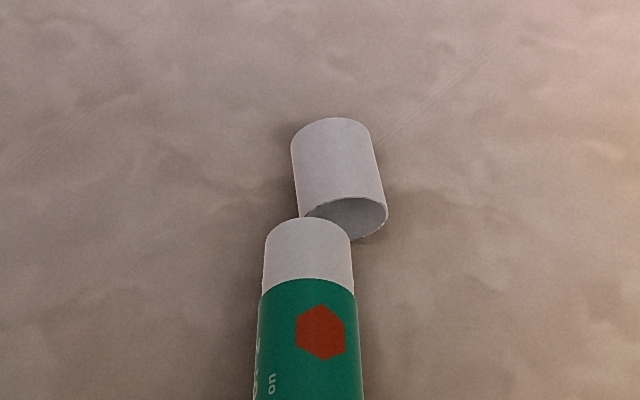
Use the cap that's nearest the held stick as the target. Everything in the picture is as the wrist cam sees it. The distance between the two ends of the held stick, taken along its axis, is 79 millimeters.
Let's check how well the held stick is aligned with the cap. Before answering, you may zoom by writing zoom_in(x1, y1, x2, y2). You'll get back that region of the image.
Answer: zoom_in(100, 60, 440, 400)
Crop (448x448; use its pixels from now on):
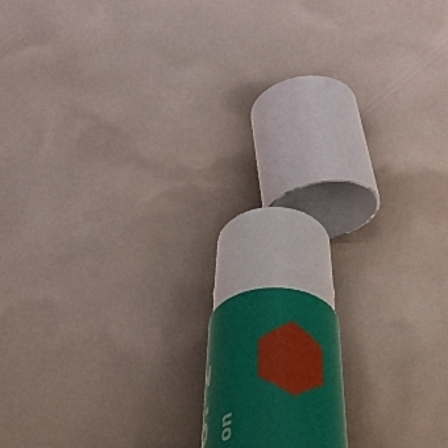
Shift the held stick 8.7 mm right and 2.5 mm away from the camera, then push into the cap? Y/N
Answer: No. Swing the held stick's tail end 5.7 degrees right and 12.5 degrees away from the camera, pivoting on its leading end. Then make that move, and slide it straight in.
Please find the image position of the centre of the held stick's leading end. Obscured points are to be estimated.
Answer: (273, 243)
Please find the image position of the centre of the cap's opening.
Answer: (322, 212)
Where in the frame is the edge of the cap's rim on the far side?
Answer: (325, 238)
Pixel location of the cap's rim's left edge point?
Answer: (267, 221)
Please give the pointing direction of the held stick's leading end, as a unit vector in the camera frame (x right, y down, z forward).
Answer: [-0.02, -0.71, 0.70]
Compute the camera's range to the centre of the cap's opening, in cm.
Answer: 13.8 cm
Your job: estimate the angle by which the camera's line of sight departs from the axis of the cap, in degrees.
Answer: 60.0
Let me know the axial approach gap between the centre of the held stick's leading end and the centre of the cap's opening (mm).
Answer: 5.7
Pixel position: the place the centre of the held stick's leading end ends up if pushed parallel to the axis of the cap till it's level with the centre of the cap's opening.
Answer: (269, 213)
